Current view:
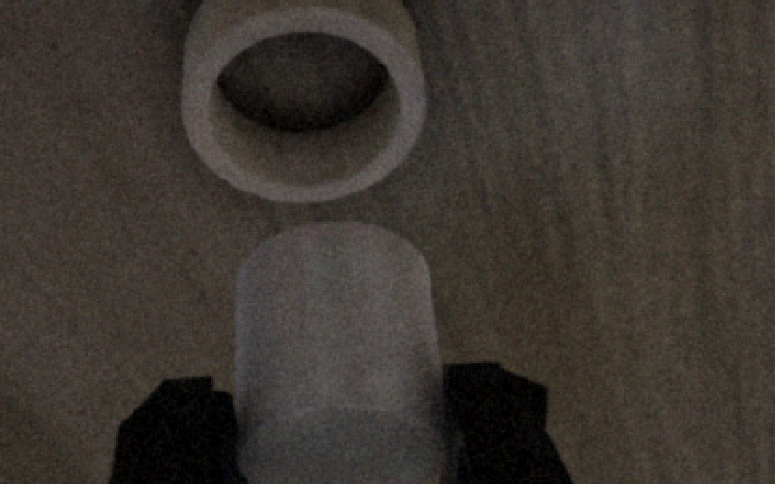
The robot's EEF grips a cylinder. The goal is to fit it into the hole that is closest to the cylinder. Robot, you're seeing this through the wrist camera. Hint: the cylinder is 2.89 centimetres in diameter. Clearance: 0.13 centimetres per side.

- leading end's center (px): [332, 283]
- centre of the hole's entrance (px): [304, 115]
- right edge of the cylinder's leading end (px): [429, 278]
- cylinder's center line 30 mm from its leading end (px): [342, 460]
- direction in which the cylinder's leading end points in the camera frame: [-0.04, -0.84, 0.54]
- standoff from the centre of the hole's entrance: 35.2 mm
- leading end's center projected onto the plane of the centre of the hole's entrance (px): [322, 129]
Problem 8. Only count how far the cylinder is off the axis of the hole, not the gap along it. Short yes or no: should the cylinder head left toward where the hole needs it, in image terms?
Yes
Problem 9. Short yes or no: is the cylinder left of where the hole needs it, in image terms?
No
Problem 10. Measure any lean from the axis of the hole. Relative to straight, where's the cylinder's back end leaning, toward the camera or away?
It's leaning away from the camera.
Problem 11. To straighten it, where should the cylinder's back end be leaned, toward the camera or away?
It should be leaned toward the camera.
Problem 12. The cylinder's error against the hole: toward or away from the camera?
Away
